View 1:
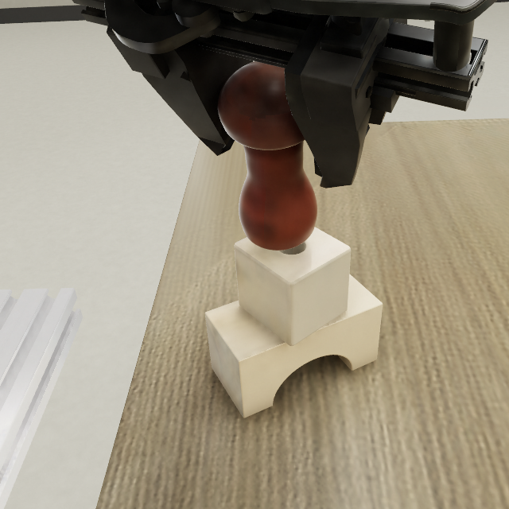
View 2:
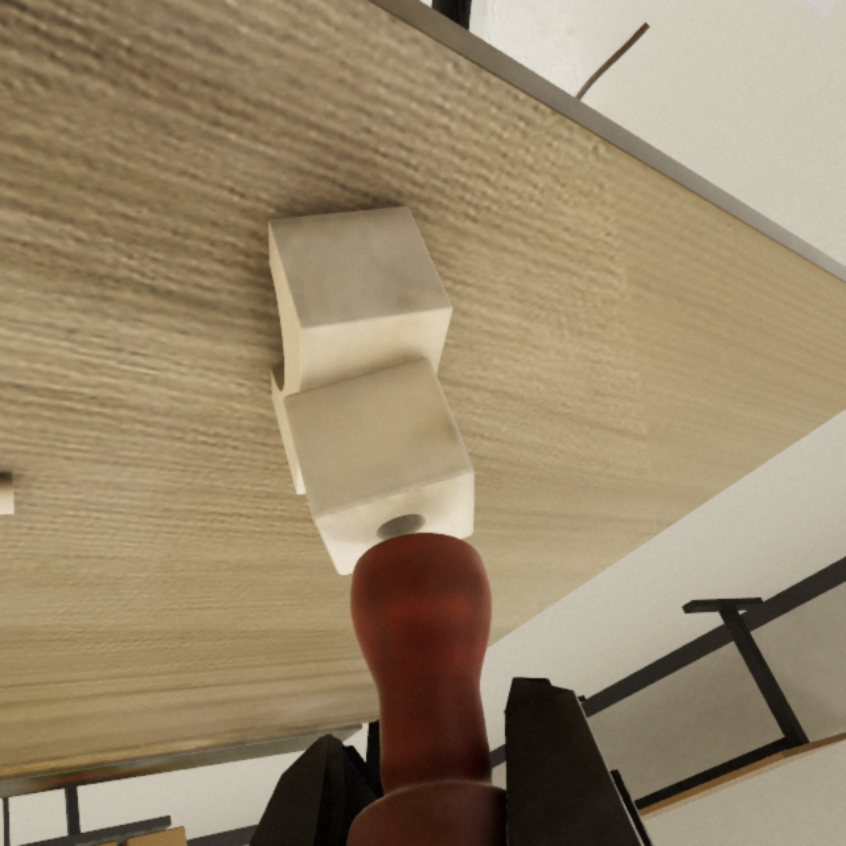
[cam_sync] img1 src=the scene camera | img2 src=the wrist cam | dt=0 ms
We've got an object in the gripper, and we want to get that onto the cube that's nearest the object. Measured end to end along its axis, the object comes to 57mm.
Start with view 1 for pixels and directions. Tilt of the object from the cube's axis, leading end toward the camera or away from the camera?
Away

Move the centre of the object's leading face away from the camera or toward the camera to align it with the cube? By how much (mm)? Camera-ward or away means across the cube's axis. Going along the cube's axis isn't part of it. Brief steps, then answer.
View 1: leading end at [278, 223], cube at [292, 244]
View 2: leading end at [418, 569], cube at [401, 529]
Let g be the gap along the axis, d the offset away from view 1's camera, and s the offset to the right in view 1
s ≈ -4.3 mm
In view 1 it looks 7.1 mm out along the axis: 0.83 g + 0.56 d + 0.01 s = 7.1
In view 2 it looks 0.5 mm across the axis (right is positive): 0.72 d - 0.7 s = 0.5
Solving: g = 11.0 mm, d = -3.5 mm
Final answer: Away, 3.5 mm

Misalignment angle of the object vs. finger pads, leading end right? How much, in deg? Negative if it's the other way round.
-2

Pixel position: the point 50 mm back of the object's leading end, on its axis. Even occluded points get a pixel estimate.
[270, 95]

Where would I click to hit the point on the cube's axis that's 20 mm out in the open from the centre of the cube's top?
[291, 193]

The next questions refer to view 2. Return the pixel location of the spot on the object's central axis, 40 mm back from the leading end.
[439, 799]

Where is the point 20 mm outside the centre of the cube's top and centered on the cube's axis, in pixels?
[433, 625]

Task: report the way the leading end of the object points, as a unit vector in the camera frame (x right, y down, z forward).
[-0.08, -0.72, 0.69]

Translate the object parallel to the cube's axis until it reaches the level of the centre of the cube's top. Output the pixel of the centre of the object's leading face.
[400, 517]

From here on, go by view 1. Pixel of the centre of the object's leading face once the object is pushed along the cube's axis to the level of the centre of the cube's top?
[279, 250]
